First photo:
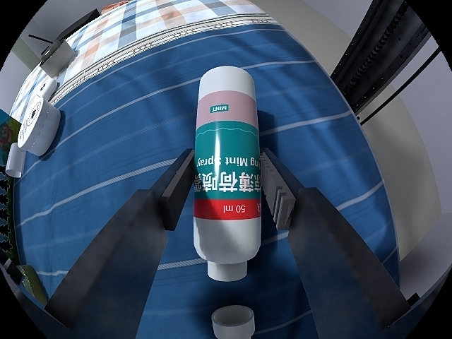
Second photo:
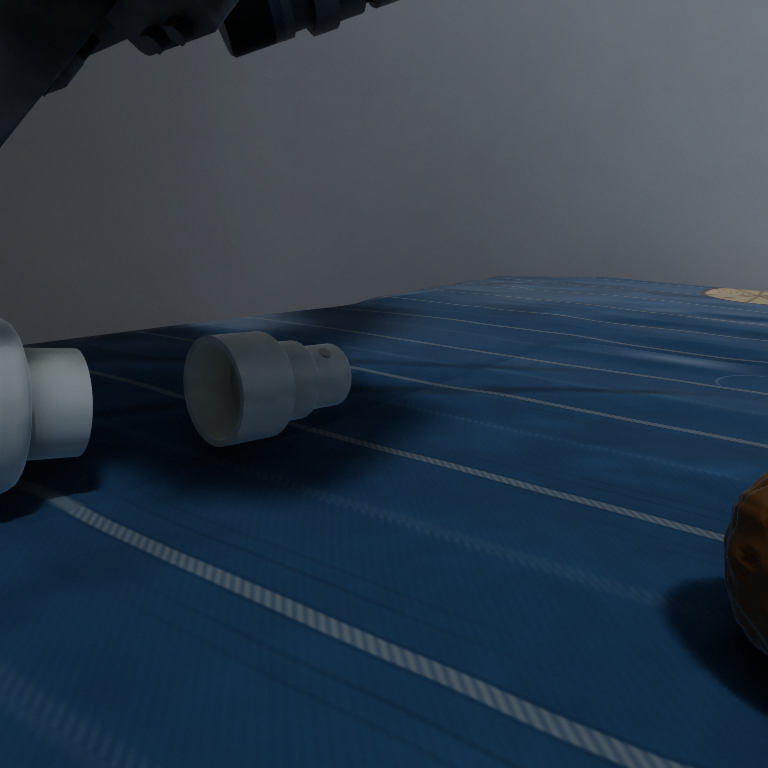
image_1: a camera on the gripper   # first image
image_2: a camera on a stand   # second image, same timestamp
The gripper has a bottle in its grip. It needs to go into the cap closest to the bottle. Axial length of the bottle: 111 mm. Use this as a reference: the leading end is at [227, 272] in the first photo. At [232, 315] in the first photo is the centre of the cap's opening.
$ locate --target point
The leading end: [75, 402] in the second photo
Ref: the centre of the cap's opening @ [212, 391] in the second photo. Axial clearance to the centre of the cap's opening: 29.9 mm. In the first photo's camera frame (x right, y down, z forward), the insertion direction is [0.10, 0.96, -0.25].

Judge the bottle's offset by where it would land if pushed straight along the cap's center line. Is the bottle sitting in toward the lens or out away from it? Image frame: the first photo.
in

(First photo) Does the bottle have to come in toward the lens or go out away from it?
out

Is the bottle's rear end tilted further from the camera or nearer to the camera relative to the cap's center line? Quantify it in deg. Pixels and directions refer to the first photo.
nearer, 5°
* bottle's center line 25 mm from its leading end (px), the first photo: [227, 228]
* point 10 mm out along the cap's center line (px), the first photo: [231, 301]
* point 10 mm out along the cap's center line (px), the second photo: [170, 397]
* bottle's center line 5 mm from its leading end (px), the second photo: [47, 403]
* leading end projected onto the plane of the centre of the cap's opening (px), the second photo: [212, 383]
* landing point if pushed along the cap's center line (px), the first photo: [232, 316]

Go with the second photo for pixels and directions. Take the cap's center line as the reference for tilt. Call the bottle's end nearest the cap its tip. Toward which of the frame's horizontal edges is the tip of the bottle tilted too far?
Toward the bottom edge

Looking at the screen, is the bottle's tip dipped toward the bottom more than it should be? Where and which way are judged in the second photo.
Yes

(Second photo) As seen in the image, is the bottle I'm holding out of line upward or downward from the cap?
upward

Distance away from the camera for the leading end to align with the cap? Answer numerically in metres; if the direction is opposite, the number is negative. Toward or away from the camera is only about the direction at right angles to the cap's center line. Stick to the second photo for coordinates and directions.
0.0006
